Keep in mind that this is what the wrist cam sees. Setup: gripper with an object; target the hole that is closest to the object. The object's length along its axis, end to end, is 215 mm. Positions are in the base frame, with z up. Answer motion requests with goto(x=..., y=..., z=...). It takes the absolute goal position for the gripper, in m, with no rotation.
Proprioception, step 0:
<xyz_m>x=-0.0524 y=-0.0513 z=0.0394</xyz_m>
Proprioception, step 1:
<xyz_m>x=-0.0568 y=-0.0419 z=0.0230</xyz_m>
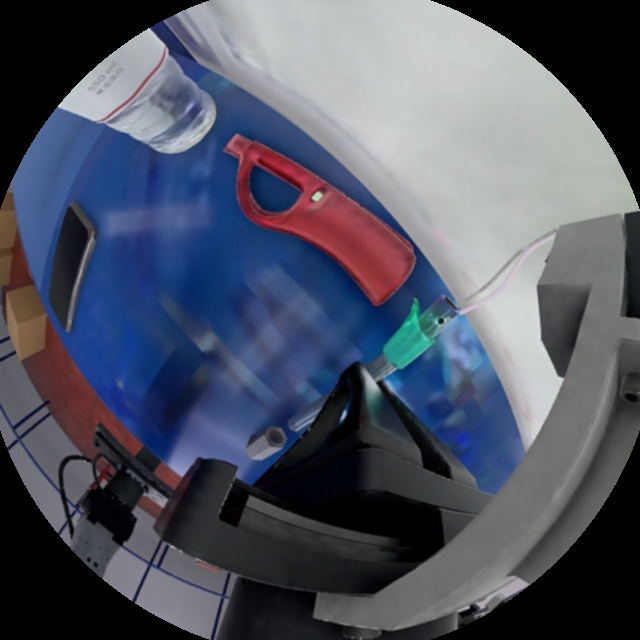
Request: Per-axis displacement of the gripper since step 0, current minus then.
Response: x=-0.0044 y=0.0094 z=-0.0164
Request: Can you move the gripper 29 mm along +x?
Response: goto(x=-0.0278, y=-0.0419, z=0.0230)
